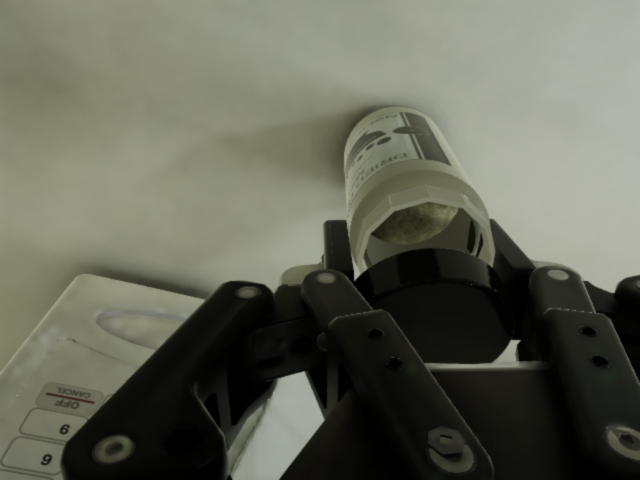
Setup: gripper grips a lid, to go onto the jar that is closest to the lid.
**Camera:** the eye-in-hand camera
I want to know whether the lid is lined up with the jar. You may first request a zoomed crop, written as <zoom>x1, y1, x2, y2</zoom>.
<zoom>270, 100, 590, 420</zoom>
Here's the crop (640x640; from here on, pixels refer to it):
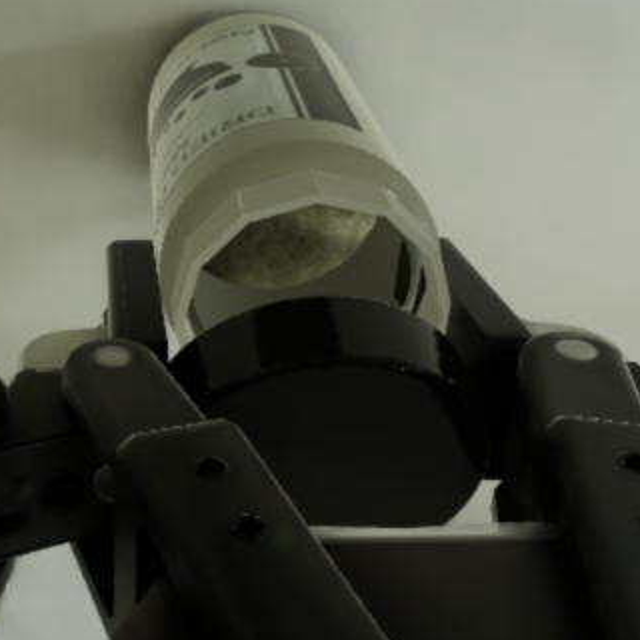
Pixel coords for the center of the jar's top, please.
[312, 320]
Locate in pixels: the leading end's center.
[304, 412]
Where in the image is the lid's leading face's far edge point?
[332, 504]
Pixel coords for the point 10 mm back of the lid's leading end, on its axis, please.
[316, 469]
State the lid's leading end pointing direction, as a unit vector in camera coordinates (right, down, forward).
[-0.02, -0.66, 0.75]
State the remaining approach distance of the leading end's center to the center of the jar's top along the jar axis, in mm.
6.3 mm
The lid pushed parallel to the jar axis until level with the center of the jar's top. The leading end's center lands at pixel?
[297, 387]
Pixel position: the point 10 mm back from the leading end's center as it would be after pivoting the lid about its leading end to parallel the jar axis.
[315, 457]
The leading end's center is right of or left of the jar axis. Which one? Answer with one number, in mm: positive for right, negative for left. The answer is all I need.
-4.5
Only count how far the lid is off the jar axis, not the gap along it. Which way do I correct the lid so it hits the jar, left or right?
right
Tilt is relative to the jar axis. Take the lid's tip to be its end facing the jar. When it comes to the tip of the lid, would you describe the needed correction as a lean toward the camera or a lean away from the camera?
Away
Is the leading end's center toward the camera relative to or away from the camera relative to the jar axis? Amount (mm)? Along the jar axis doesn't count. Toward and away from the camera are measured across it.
Away, 10.3 mm
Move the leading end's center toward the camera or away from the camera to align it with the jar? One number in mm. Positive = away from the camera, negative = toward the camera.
-10.3
